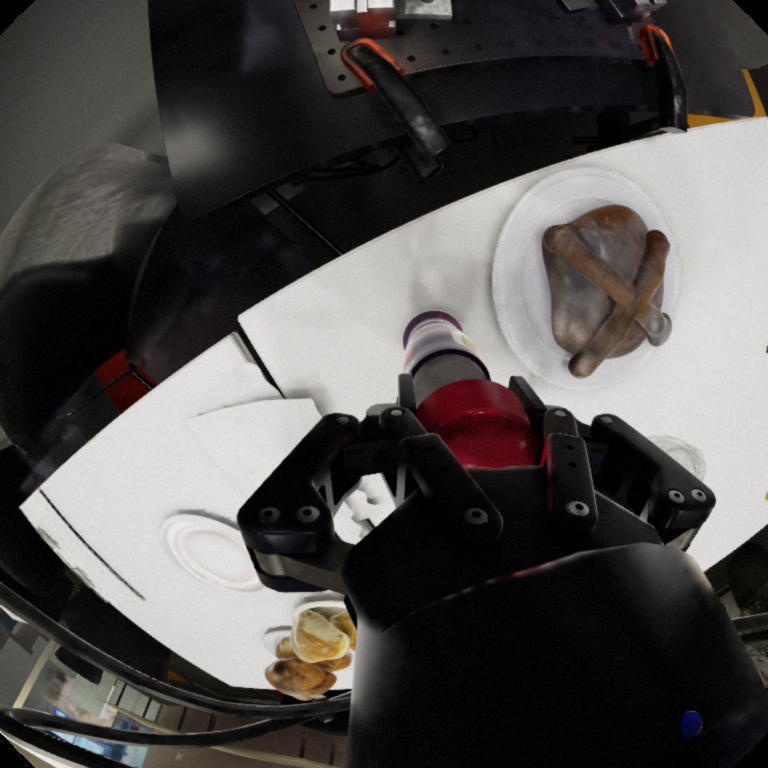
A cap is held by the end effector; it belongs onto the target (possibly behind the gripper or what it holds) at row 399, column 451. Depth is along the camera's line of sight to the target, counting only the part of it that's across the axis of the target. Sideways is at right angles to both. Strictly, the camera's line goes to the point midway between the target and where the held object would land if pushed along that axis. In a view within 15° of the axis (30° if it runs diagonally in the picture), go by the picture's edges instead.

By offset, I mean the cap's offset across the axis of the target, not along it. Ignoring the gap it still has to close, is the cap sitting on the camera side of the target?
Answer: Yes

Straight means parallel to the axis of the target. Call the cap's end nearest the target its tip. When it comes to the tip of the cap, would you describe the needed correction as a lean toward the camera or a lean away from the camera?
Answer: Away

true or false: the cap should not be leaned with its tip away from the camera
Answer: false

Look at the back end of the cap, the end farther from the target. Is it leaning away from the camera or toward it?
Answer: Away

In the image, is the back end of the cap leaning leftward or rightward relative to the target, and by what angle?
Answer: Leftward, 3°

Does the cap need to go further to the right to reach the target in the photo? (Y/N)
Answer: N

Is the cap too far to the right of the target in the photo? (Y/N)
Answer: Y
